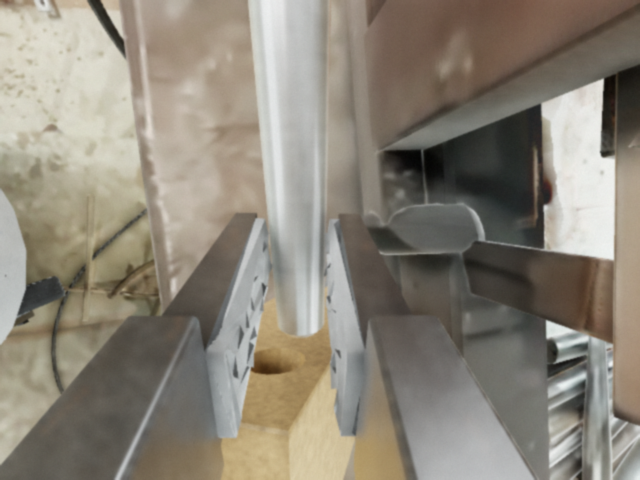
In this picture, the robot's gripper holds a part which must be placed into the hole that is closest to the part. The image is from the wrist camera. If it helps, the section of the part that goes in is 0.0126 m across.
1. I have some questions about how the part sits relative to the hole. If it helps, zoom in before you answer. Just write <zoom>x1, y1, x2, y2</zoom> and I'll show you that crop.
<zoom>140, 100, 430, 390</zoom>
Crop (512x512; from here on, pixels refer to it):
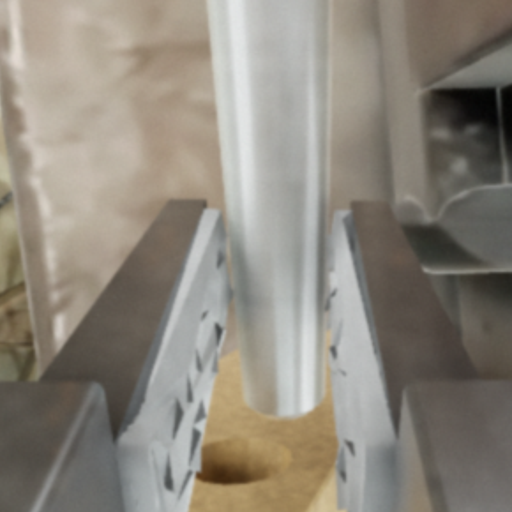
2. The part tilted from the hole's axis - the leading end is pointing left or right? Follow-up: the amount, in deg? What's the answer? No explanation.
1.3° right
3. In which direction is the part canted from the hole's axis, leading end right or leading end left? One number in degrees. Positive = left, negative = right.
-1.3
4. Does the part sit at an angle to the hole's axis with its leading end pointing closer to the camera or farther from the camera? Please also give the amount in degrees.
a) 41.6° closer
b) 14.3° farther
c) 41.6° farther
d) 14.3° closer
b
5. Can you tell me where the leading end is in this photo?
(284, 401)
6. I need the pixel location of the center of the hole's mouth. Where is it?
(238, 459)
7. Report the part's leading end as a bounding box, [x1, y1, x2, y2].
[244, 380, 325, 426]
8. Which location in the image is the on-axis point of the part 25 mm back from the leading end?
(278, 225)
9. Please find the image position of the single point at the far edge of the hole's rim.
(239, 437)
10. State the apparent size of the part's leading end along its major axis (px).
82
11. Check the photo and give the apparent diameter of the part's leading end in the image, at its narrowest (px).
46
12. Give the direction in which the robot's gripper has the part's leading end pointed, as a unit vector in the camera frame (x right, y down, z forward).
[0.01, 0.95, 0.32]
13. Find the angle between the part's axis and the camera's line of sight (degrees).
56.7
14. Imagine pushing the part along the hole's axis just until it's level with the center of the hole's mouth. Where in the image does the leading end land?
(286, 466)
